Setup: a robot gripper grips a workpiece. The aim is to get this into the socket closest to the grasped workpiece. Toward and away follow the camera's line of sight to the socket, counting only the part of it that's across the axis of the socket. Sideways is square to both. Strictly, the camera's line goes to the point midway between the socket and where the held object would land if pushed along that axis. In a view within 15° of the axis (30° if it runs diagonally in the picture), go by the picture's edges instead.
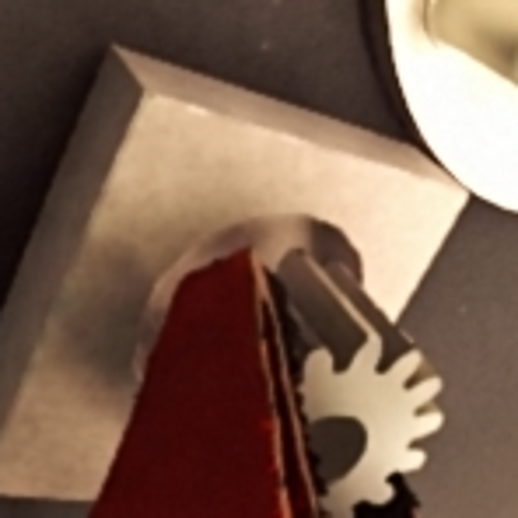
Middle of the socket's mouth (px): (255, 319)
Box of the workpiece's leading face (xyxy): [131, 246, 365, 448]
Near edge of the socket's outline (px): (204, 238)
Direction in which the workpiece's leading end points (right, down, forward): [-0.39, -0.38, 0.84]
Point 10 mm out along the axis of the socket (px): (280, 355)
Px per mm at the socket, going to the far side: 4.0
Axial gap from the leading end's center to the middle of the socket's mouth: 7.1 mm
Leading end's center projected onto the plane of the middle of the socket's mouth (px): (237, 329)
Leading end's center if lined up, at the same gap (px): (273, 344)

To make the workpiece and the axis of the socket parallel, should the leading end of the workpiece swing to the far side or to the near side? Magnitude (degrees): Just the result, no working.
Near side, 4°

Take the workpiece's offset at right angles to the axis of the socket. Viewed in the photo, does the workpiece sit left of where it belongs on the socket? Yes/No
Yes

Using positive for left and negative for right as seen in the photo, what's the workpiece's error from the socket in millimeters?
+3.6 mm
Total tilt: 4°
